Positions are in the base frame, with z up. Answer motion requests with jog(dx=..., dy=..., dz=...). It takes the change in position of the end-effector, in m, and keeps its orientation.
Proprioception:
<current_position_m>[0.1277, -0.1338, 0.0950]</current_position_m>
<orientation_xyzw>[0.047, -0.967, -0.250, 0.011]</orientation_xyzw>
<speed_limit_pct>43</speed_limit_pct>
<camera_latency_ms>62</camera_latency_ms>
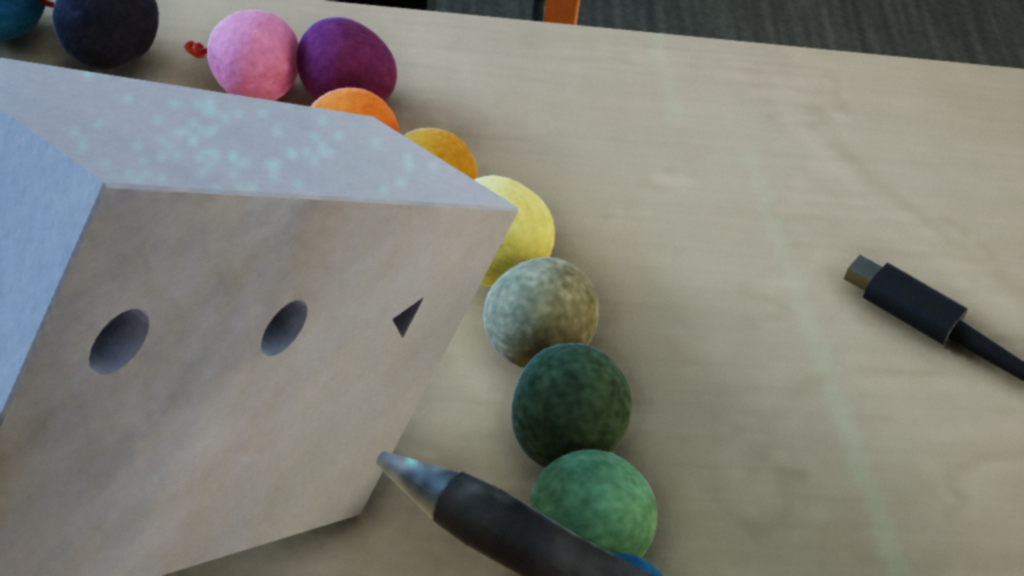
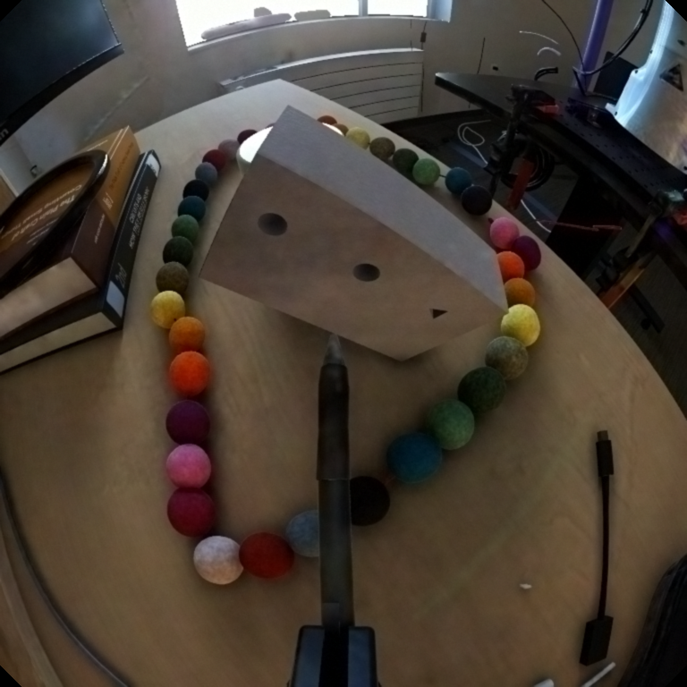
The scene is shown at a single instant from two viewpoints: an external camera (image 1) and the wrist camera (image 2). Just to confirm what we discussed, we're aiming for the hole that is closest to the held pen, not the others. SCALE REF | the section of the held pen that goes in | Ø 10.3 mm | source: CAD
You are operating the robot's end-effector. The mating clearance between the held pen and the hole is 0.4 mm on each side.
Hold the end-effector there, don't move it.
jog(dx=0.0000, dy=0.0000, dz=0.0000)
